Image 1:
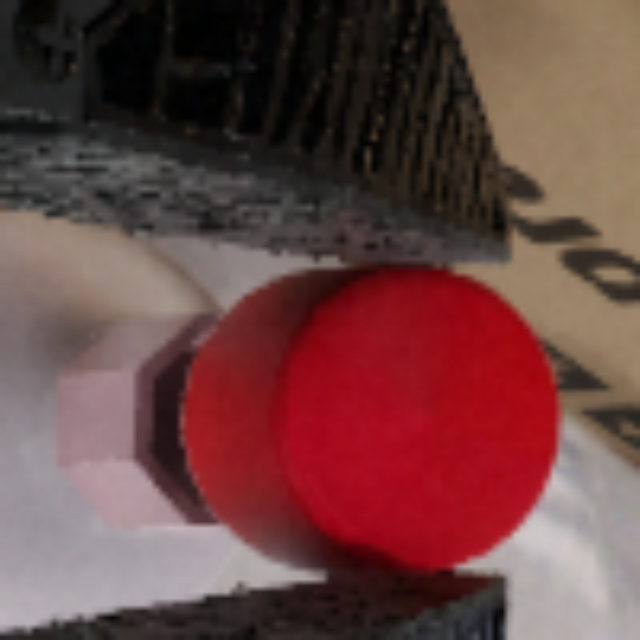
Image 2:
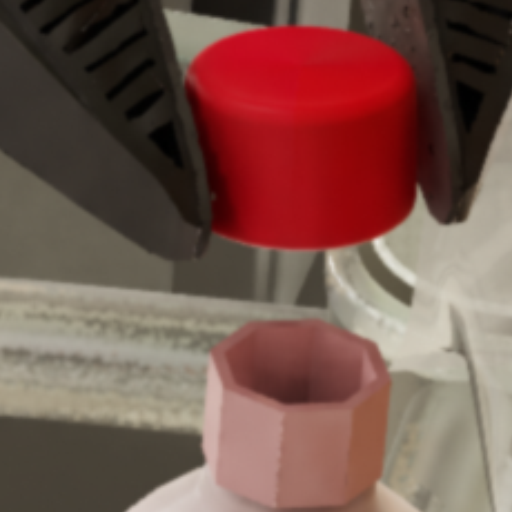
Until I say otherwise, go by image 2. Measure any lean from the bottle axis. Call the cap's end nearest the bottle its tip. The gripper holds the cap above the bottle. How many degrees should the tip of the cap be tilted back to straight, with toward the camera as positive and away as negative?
-5°

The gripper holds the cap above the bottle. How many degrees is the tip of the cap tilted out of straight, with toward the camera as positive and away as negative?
+5°

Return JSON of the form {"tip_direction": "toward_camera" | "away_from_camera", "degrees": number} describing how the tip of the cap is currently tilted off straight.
{"tip_direction": "toward_camera", "degrees": 5}

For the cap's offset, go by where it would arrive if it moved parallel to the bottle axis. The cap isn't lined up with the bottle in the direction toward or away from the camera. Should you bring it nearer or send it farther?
Nearer

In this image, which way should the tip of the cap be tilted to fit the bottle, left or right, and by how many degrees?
Left, 3 degrees

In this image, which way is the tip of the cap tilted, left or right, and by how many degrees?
Right, 3 degrees

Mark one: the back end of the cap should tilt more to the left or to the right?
right

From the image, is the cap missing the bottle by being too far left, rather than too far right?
Yes

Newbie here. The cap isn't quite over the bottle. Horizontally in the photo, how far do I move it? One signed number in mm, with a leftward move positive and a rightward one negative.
-1.7 mm

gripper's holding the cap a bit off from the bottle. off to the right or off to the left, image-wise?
to the left
